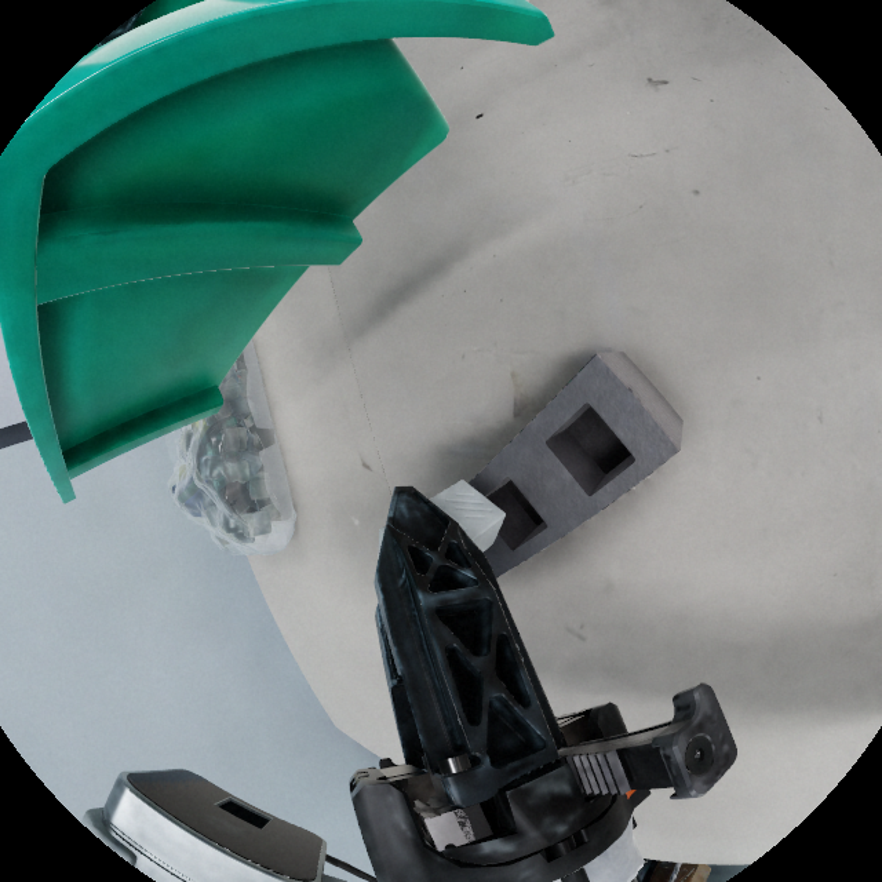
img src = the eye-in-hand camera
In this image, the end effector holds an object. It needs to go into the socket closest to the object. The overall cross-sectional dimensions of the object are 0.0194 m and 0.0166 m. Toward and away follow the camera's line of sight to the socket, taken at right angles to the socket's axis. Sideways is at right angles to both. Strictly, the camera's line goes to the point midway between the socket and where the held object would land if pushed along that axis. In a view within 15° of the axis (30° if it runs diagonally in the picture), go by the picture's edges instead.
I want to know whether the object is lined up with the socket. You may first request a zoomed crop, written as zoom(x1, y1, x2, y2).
zoom(420, 430, 590, 600)
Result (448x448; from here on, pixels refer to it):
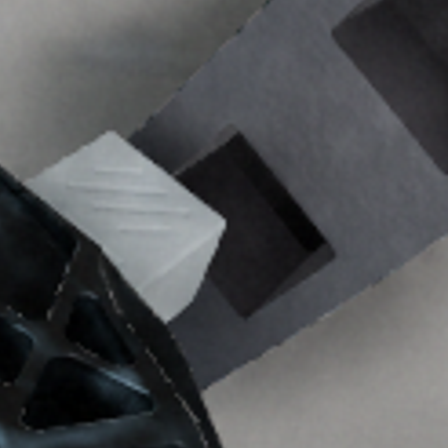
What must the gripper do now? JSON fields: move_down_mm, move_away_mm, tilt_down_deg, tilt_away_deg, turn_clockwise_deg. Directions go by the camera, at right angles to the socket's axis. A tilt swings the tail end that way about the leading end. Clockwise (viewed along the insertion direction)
{"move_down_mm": 7.4, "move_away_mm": -6.8, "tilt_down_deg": 0, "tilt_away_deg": -11, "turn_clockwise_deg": 20}
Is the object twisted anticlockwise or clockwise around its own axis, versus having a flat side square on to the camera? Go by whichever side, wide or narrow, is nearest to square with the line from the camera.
anticlockwise
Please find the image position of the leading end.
(154,216)
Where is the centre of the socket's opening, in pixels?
(238,225)
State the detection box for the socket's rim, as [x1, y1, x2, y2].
[145, 121, 339, 321]
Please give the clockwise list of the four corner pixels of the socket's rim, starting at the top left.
(145,197), (231,121), (339,255), (243,321)
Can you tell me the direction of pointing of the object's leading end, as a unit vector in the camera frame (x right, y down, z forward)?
[0.70, -0.34, 0.62]
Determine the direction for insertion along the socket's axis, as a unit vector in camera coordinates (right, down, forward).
[0.62, -0.23, 0.75]
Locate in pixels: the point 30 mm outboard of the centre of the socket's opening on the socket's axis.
(98,337)
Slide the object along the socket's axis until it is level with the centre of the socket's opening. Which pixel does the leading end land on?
(170,205)
